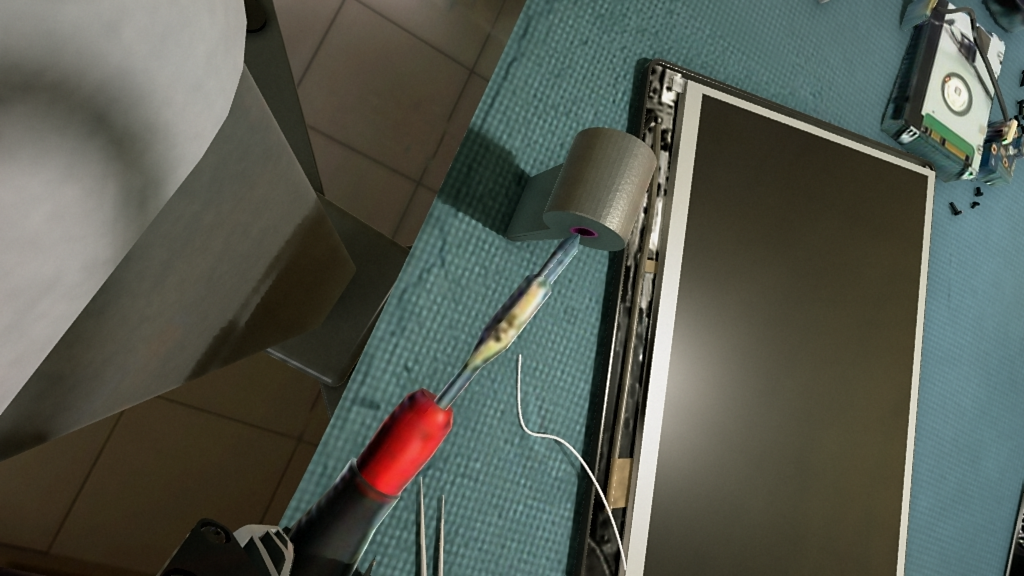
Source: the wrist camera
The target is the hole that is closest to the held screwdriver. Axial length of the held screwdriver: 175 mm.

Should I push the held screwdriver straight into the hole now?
Not yet. Swing the held screwdriver's rear end 15° right and 3° toward the camera, pivoting on its leading end. Shift the held screwdriver 0.0014 m right and 0.0037 m away from the camera. Then slide it straight in.
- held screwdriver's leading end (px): (578, 233)
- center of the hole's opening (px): (583, 232)
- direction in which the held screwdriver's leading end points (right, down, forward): [0.59, -0.80, 0.07]
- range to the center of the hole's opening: 15.5 cm
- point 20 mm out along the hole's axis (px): (562, 284)
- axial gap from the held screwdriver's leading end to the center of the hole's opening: 0.0024 m
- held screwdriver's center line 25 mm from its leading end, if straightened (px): (551, 301)
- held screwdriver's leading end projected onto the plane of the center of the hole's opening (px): (580, 227)
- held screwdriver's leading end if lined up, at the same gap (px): (580, 238)
